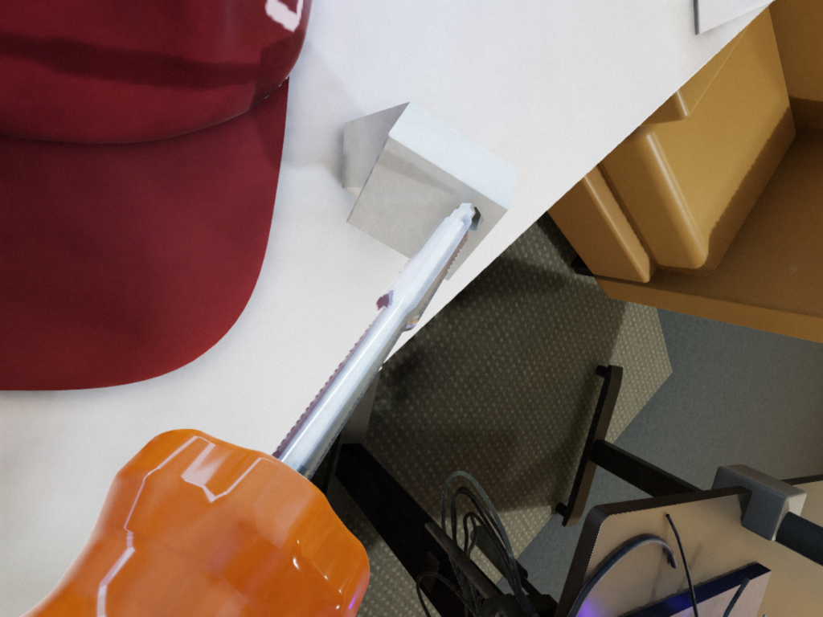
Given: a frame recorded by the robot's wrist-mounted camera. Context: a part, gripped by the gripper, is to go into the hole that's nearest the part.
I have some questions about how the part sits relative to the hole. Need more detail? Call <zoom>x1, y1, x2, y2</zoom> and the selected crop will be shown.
<zoom>390, 130, 540, 280</zoom>
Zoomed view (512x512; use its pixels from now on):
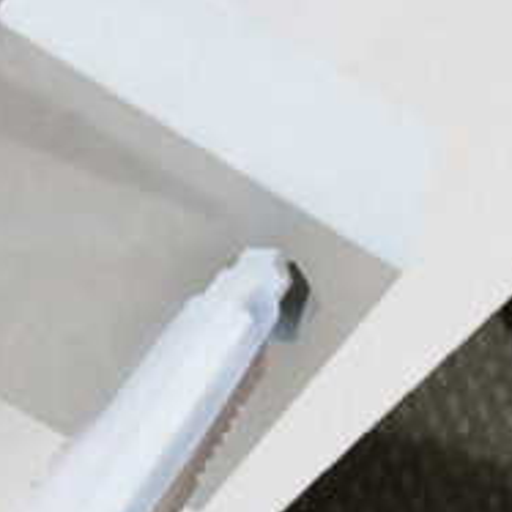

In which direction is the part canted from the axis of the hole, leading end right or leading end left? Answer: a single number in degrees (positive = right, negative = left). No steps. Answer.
+6

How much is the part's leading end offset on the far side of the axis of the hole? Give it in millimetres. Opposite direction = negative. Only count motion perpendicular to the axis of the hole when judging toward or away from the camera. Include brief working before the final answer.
Leading end at (276, 253), hole at (265, 299)
Gap along the axis ≈ 2.5 mm
Pushed straight in, it lands at (281, 238)
Its miss has a component of 62.9 px towards the camera
Scale that way ≈ 9.28 px/mm
Offset = 62.9 / 9.28 = 6.8 mm
Answer: -6.8

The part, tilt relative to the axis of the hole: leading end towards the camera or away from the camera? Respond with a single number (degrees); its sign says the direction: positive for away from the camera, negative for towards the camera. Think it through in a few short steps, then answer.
Leading end at (276, 253)
30 mm back along its center line: (180, 393)
If it were straight, that would be at (201, 472)
The difference has a component of 60.8 px towards the camera
At about 10.18 px/mm, that's 60.8 / 10.18 = 6.0 mm
Its back end leans asin(6.0 / 30) = 12° that way, so its leading end points away from the camera
Answer: +12

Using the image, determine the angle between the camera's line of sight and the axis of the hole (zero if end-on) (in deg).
36°

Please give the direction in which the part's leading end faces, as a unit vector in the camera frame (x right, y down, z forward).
[0.34, -0.52, 0.79]
